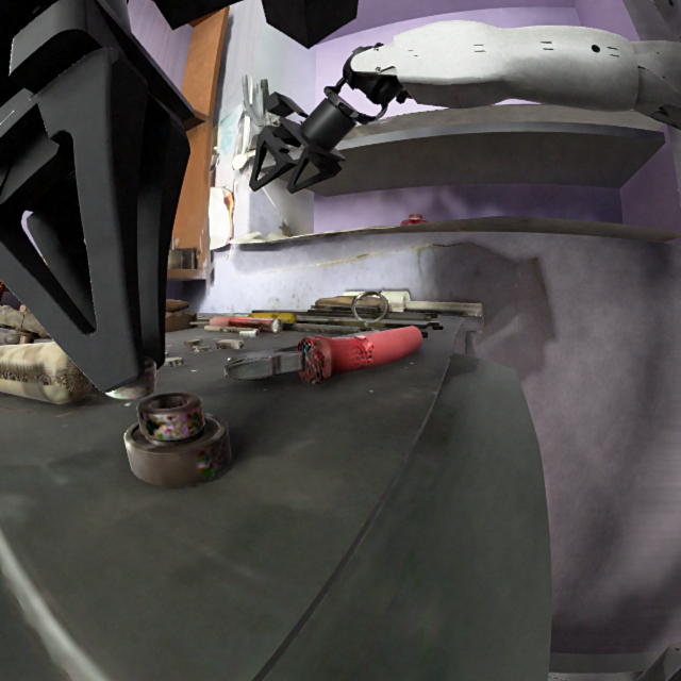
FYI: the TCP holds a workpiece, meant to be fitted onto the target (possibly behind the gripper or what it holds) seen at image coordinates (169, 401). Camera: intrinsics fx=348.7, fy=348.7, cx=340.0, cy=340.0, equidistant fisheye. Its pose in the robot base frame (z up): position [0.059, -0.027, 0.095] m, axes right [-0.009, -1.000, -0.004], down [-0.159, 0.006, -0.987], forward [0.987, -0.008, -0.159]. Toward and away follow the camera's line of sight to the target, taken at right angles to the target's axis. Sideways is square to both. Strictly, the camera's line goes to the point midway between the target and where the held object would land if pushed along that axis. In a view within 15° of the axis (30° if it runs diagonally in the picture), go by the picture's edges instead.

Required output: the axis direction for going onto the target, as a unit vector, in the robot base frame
[0.00, 0.00, -1.00]

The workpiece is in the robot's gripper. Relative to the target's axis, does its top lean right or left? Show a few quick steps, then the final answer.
Leading end at x=129, y=391
10 mm back along its center line: x=128, y=356
If it were straight, that would be at x=124, y=356
The difference has a component of 4.1 px right
At about 3.38 px/mm, that's 4.1 / 3.38 = 1.2 mm
Its top leans asin(1.2 / 10) = 7° that way, so its leading end points left
=> right

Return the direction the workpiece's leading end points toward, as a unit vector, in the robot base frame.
[-0.01, 0.14, -0.99]

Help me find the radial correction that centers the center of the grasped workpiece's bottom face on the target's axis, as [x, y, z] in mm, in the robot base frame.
[0.5, -12.9, 0.0]
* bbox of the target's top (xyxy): [136, 391, 202, 413]
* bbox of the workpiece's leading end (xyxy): [102, 382, 155, 401]
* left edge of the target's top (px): x=135, y=405
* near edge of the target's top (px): x=172, y=412
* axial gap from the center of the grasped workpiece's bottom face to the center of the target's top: 2.5 mm
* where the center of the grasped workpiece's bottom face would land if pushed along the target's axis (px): x=130, y=399
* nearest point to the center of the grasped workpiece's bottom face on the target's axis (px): x=167, y=392
